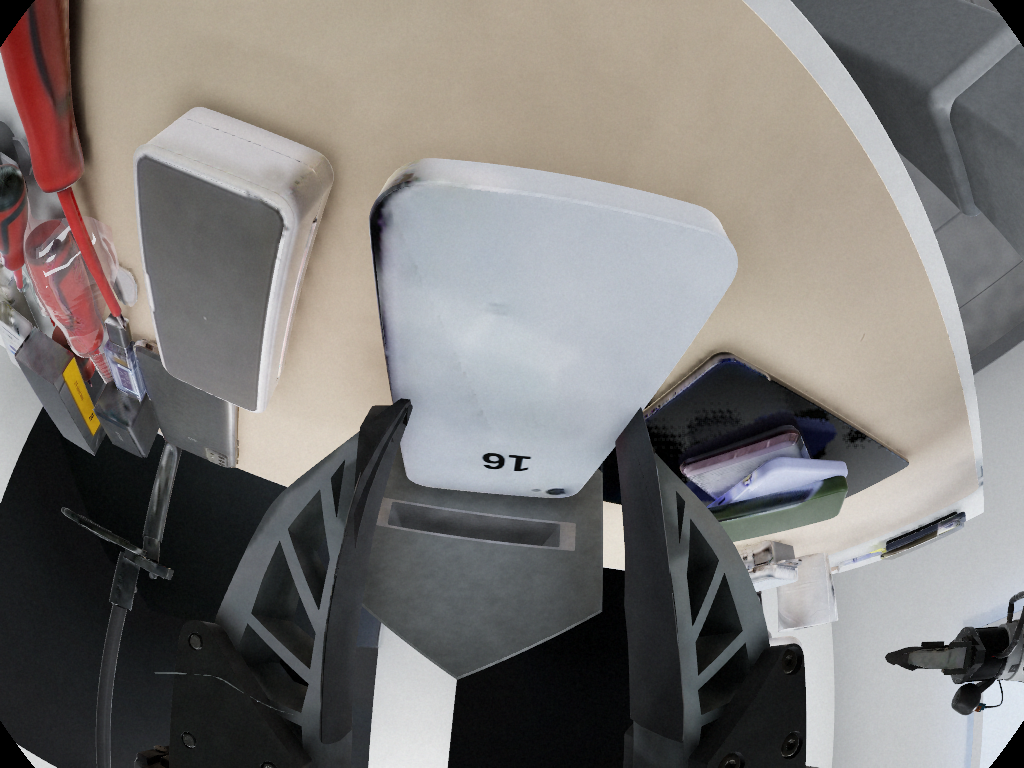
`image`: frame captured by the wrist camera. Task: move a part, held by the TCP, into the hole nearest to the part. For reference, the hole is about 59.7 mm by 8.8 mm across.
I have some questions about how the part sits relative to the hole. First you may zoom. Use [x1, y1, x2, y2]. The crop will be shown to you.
[110, 50, 740, 680]
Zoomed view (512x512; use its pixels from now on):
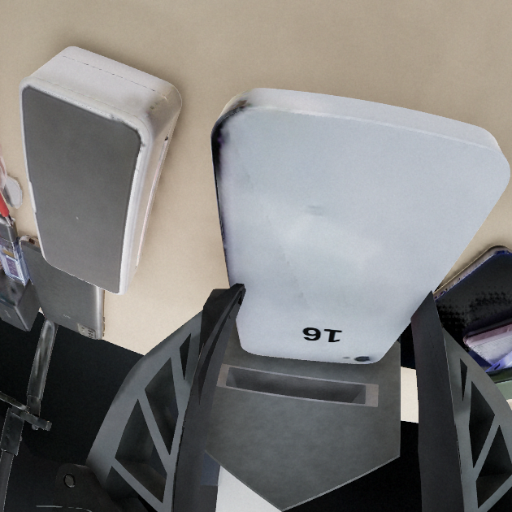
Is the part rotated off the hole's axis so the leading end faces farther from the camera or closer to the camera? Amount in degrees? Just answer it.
0 deg
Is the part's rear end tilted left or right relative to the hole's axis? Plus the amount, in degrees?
Right, 1 deg
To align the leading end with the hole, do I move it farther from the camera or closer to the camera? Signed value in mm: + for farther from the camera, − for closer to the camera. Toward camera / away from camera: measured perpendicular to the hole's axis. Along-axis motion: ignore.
-16.1
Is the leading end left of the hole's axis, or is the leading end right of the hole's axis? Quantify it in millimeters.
Right, 2.6 mm
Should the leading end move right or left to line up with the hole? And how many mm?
Left, 2.6 mm
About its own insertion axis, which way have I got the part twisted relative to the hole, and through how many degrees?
Counterclockwise, through 3 degrees.
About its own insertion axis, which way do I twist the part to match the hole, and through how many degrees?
Clockwise, through 3 degrees.
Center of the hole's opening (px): (296, 387)
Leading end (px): (310, 352)
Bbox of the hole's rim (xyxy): [225, 366, 366, 404]
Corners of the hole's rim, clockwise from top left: (229, 366), (366, 385), (365, 404), (225, 385)
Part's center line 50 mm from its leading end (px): (326, 294)
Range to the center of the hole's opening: 14.8 cm
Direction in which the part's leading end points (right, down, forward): [-0.14, 0.56, 0.81]
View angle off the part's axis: 22 deg
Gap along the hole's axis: 2.4 mm
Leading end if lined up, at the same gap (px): (296, 385)
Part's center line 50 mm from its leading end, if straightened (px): (324, 292)
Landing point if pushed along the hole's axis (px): (309, 354)
